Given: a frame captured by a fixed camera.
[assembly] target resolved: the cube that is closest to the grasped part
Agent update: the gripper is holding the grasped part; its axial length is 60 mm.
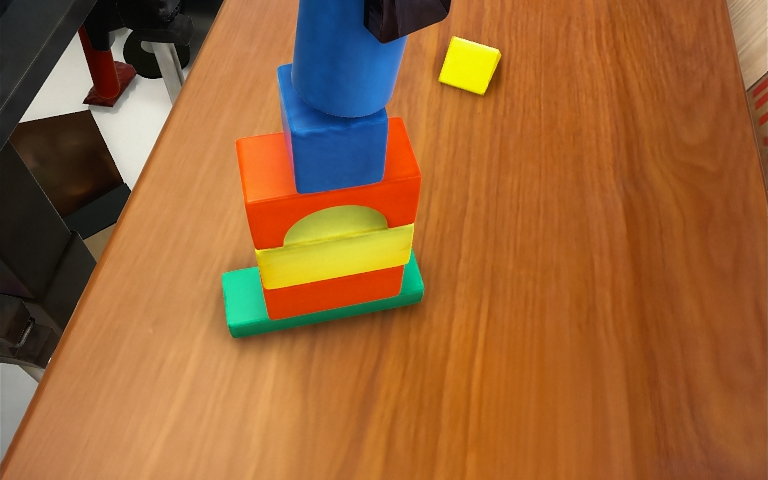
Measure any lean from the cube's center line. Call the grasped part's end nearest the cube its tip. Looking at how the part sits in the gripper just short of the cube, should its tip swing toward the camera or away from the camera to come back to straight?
Its tip should swing 4° away from the camera.
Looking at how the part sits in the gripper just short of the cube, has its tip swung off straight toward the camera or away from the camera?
Its tip has swung 4° toward the camera.
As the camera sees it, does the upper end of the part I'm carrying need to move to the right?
No
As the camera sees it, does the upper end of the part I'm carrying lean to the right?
Yes
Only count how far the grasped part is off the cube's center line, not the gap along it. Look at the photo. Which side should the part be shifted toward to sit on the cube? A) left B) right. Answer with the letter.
A
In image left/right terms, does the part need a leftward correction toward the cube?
Yes
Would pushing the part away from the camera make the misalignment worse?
No
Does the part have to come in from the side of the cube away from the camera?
No
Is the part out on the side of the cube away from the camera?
No
